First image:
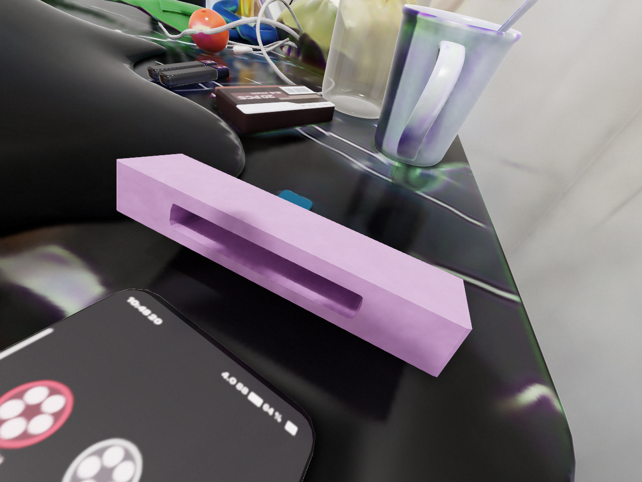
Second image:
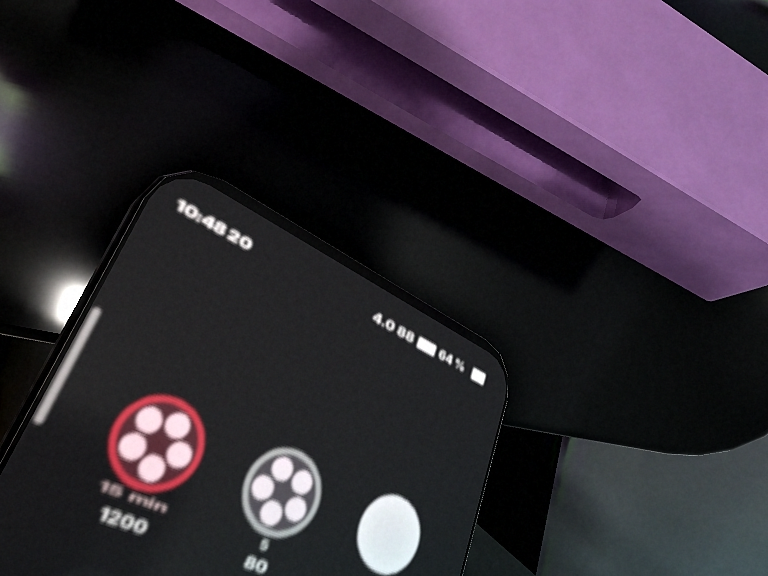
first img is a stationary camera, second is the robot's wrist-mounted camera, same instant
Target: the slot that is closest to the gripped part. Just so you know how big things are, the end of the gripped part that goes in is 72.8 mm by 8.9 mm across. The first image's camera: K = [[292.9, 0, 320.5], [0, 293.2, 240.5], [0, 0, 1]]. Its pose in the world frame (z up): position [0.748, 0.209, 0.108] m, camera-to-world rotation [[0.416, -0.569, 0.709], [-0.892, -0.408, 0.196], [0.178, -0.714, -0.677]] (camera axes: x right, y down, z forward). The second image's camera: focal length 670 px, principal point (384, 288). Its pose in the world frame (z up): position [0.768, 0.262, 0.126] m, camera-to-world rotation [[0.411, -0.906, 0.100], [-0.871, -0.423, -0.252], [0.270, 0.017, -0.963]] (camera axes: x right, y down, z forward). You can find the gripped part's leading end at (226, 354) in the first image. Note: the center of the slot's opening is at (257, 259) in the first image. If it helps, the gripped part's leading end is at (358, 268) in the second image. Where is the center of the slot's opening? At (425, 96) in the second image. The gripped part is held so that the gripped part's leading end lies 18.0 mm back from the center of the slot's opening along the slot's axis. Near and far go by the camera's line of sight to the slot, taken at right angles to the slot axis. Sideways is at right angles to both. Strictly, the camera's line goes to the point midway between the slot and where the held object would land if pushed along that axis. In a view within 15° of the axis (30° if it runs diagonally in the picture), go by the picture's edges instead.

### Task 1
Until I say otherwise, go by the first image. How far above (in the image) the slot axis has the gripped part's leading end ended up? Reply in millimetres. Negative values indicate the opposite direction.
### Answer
-16.1
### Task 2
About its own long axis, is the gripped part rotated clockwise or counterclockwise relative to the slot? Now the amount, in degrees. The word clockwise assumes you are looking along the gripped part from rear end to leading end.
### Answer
Clockwise, 12°
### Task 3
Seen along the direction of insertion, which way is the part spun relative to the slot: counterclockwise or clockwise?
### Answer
It's spun clockwise.
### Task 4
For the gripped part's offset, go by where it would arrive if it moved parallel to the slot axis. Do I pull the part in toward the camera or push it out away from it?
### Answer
Pull it in toward the camera, 20.0 mm.
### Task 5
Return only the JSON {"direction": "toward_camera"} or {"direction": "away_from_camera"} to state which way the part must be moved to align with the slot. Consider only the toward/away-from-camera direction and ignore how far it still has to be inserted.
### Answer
{"direction": "toward_camera"}
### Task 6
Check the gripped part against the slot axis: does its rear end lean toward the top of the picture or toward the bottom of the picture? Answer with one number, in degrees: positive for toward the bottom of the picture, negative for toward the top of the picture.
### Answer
0
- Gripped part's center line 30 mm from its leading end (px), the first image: (141, 445)
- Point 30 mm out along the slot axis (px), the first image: (192, 306)
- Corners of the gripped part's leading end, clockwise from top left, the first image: (151, 285), (315, 414), (302, 426), (146, 301)
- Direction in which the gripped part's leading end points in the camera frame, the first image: [0.34, -0.33, 0.88]
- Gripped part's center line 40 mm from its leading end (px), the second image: (270, 501)
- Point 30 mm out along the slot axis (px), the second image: (358, 274)
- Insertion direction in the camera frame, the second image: [0.31, -0.87, 0.39]
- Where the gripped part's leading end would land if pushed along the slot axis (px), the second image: (391, 183)
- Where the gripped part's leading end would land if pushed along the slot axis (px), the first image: (256, 322)
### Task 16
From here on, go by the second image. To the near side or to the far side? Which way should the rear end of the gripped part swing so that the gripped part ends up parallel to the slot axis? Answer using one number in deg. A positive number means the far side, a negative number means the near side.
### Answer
0
